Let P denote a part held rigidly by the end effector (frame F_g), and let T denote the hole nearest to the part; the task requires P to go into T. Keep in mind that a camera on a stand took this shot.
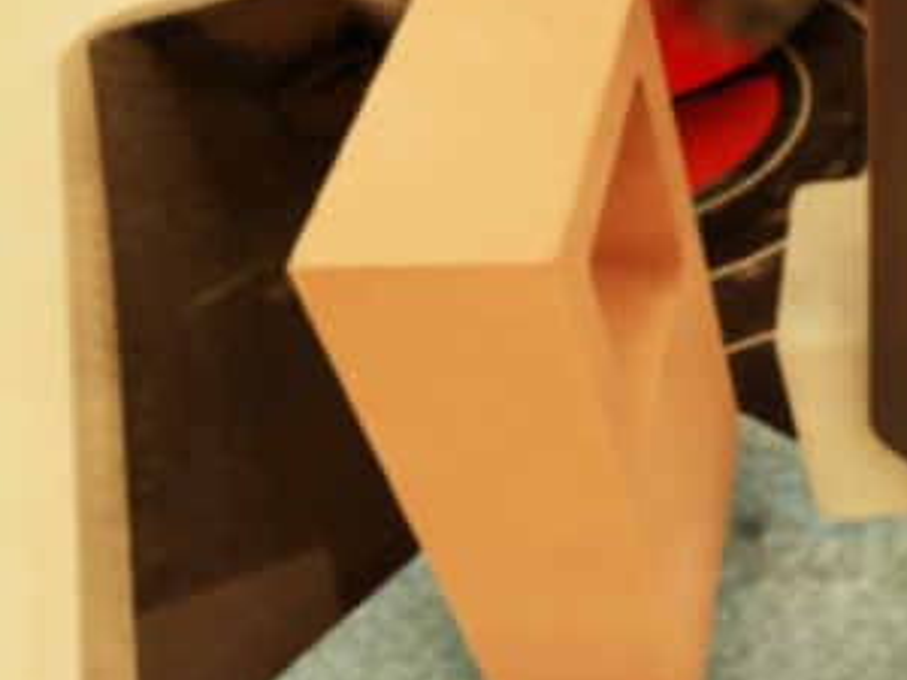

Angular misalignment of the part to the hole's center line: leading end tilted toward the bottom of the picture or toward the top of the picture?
down

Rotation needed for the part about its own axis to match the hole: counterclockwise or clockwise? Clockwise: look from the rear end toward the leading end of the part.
counterclockwise

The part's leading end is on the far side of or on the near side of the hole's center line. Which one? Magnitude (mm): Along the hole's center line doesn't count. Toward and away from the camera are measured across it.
5.6 mm to the far side
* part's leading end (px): (803, 350)
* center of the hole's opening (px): (641, 262)
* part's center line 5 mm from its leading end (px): (855, 345)
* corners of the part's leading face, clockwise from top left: (790, 179), (830, 355), (817, 528), (770, 344)
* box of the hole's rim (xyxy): [586, 66, 684, 460]
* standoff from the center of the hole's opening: 14.3 mm
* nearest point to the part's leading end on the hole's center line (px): (794, 259)
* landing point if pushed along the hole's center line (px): (656, 352)
